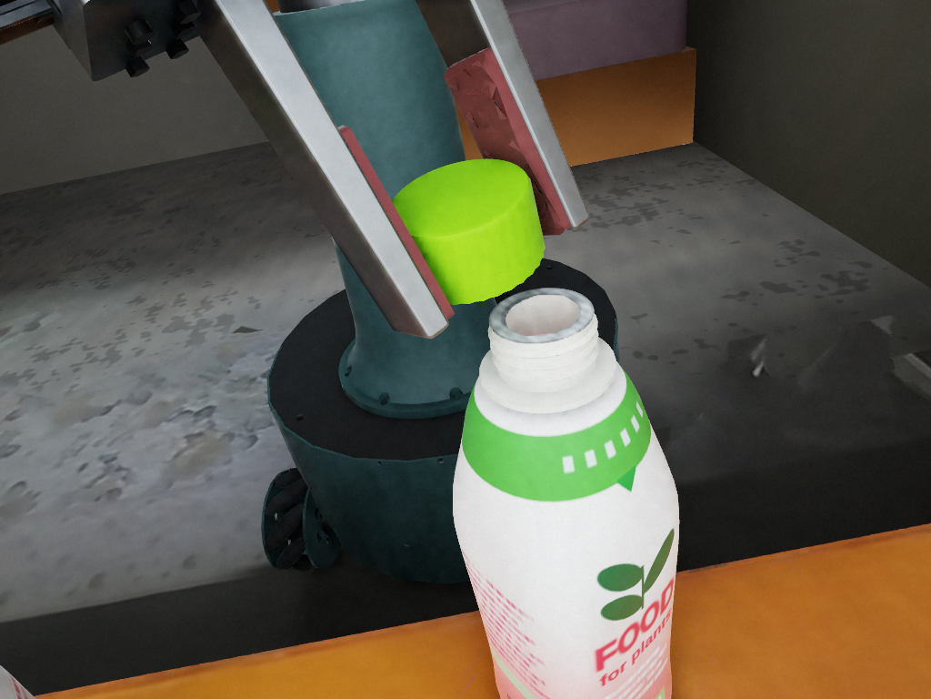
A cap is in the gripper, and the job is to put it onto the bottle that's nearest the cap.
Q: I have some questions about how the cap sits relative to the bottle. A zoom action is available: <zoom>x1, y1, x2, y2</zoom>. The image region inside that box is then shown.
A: <zoom>280, 60, 690, 470</zoom>
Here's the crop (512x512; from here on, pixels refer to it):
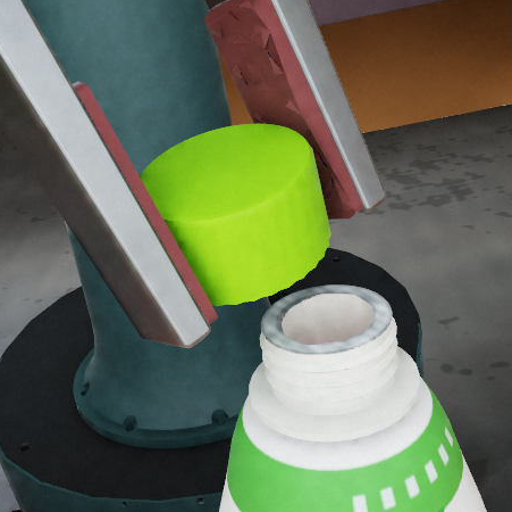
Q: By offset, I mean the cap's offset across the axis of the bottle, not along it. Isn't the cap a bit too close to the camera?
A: Yes
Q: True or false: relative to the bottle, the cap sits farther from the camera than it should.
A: False
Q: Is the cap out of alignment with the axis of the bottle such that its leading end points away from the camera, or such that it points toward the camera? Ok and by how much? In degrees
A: 9° away
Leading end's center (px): (242, 248)
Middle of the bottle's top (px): (325, 317)
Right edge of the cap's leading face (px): (330, 228)
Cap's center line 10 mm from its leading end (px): (229, 200)
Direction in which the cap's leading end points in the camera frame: [0.24, 0.71, 0.66]
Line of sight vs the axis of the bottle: 59°
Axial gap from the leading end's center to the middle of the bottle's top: 18 mm
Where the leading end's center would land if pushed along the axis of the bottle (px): (257, 333)
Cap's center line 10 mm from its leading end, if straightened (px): (233, 195)
